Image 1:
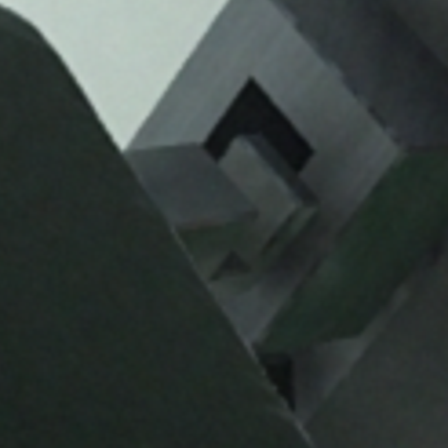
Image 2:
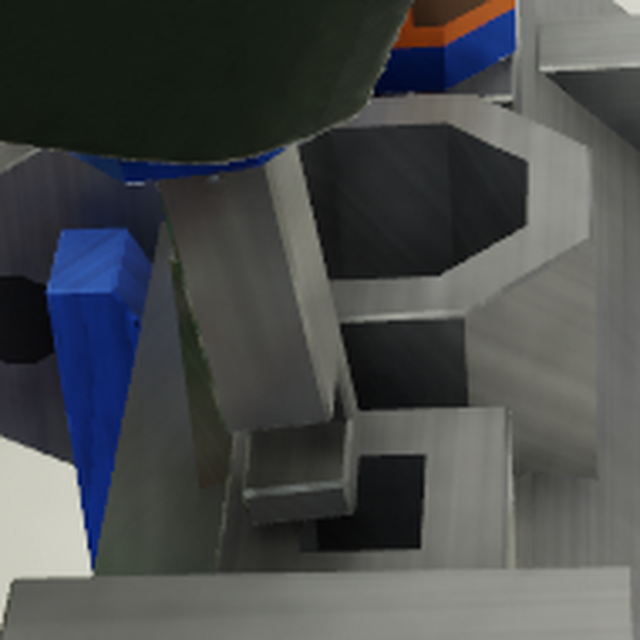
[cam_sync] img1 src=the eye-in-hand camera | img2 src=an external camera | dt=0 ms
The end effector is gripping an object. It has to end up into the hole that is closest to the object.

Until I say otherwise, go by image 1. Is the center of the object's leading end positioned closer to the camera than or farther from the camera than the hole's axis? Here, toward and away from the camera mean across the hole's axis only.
closer
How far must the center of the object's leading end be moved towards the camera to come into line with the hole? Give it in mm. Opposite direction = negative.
-1.4
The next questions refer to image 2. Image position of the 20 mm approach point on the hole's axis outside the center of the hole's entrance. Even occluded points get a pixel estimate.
[338, 199]
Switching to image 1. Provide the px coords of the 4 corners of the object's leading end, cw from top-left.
[260, 130], [325, 201], [248, 295], [186, 223]
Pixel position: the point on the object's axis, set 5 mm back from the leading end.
[208, 221]
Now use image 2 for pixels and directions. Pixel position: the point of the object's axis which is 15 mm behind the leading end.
[253, 265]
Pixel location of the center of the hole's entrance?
[363, 502]
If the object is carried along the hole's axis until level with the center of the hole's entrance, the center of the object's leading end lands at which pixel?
[308, 493]
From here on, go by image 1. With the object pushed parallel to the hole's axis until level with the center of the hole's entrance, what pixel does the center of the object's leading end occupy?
[268, 211]
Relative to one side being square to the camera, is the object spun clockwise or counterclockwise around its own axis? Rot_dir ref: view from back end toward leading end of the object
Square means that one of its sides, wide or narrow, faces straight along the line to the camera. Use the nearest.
counterclockwise
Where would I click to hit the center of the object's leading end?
[254, 212]
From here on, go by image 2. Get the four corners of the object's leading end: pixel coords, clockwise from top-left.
[259, 434], [362, 423], [355, 517], [249, 528]
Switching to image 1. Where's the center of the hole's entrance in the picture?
[245, 163]
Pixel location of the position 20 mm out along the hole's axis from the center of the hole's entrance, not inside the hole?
[11, 182]
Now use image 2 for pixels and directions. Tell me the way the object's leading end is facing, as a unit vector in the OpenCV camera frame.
[0.25, 0.72, 0.65]
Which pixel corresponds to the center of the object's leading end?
[306, 475]
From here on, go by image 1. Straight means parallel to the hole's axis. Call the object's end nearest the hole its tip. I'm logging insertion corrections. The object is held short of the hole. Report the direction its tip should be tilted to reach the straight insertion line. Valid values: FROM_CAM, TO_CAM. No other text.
TO_CAM
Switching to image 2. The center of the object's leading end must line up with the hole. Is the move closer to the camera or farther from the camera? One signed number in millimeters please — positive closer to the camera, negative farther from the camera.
+1.3
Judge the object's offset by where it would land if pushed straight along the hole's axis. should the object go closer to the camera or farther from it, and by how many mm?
closer to the camera, 1.3 mm
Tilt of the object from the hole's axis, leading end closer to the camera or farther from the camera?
farther
